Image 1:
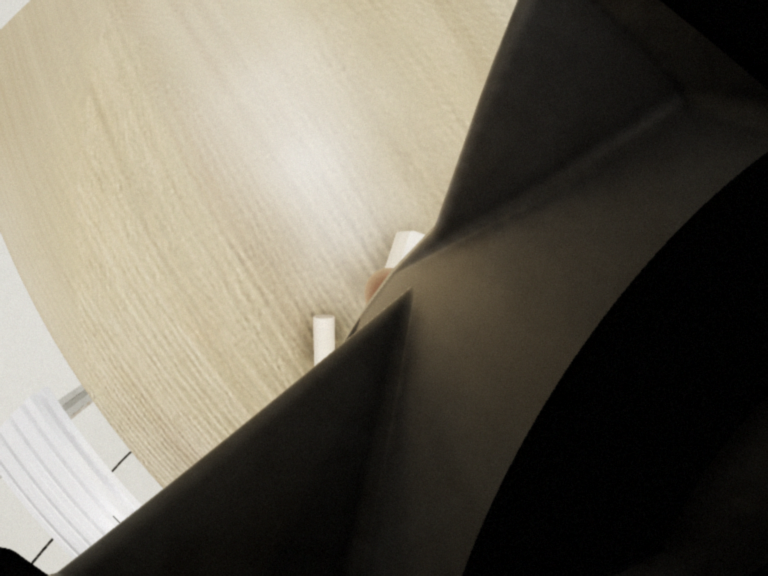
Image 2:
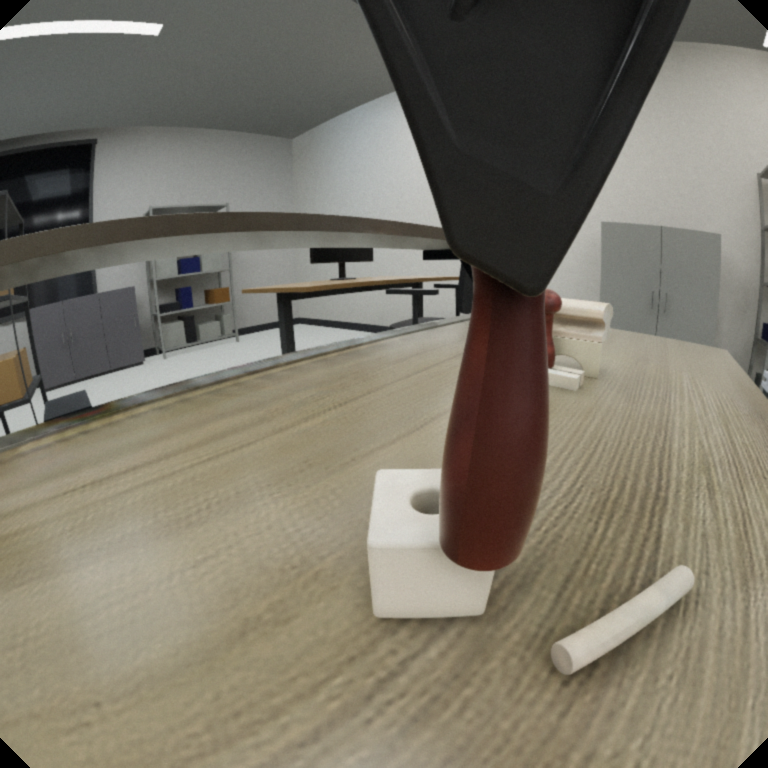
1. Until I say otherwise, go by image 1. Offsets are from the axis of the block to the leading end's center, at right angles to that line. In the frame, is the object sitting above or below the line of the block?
Below
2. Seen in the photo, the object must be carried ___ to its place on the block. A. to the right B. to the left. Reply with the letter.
A
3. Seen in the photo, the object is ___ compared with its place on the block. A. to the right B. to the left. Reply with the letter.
B
